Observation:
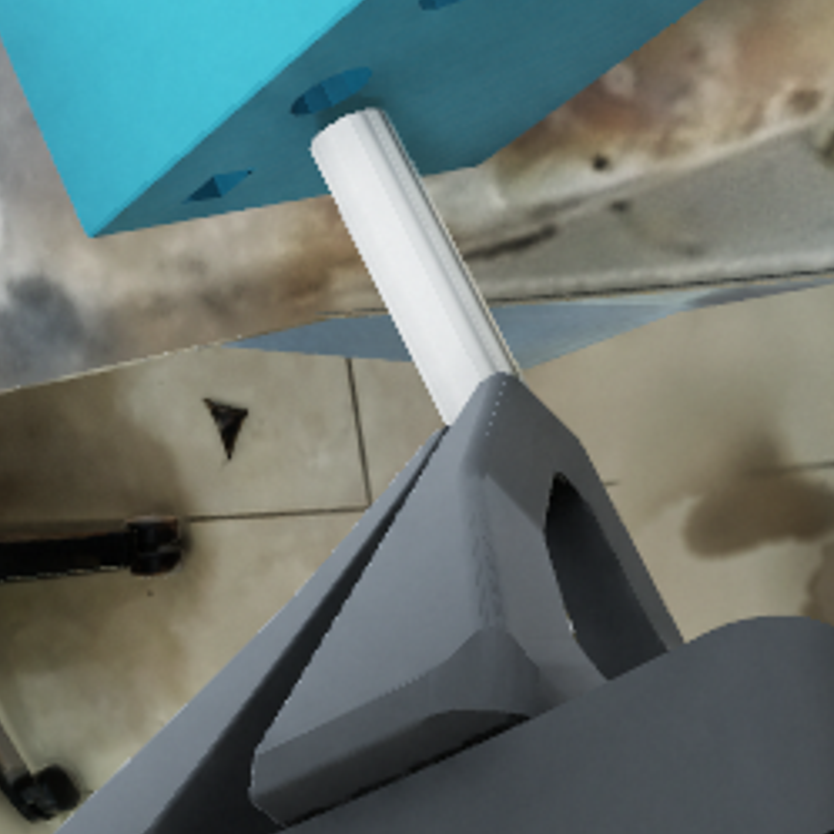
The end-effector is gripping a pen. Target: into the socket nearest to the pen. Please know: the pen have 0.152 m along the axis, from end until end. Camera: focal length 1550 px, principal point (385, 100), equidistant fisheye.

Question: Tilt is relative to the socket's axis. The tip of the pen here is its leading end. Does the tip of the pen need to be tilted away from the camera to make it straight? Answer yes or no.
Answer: no
